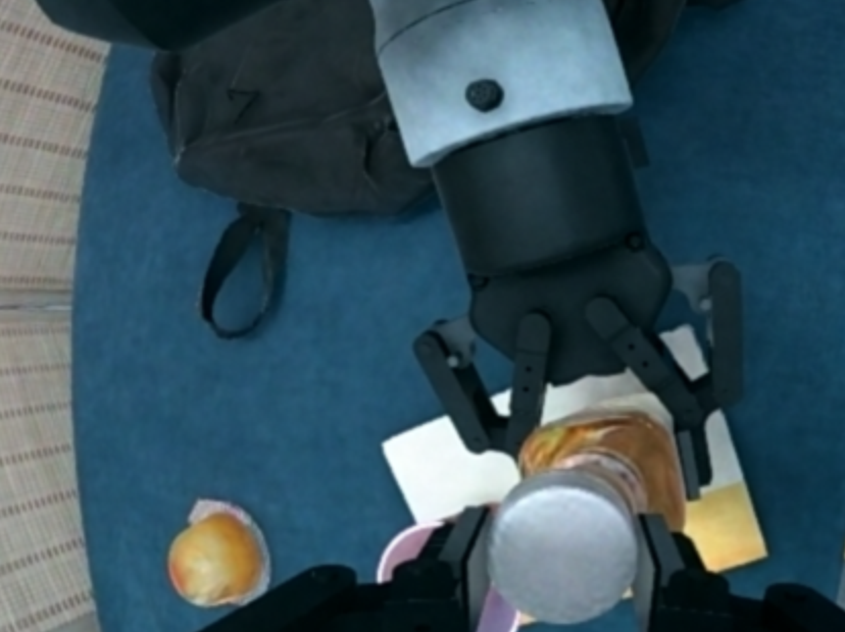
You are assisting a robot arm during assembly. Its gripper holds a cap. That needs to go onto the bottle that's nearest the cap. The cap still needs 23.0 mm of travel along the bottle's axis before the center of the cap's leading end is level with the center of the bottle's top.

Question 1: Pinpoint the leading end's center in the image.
(563, 534)

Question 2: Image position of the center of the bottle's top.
(583, 519)

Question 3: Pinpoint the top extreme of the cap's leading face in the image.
(563, 467)

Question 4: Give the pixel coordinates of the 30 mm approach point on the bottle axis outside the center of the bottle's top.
(564, 548)

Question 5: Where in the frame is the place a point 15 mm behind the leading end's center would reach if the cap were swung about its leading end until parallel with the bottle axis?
(550, 551)

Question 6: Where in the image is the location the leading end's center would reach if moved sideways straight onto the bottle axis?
(569, 540)

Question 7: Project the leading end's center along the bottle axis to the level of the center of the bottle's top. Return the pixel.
(578, 514)

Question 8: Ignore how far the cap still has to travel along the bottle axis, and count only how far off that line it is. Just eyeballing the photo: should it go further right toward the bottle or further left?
It should go further right.

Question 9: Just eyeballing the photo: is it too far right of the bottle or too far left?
It's too far left.

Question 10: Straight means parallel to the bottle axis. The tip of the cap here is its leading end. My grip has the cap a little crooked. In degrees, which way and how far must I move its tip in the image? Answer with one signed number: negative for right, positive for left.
-11°

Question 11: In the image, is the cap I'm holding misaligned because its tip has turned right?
No

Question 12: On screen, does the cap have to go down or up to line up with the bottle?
Down

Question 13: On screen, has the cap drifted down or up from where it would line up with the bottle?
Up

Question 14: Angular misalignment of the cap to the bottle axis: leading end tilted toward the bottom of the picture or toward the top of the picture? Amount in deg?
up, 6°

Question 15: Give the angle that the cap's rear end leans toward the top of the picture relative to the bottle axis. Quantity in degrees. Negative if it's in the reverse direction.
-6
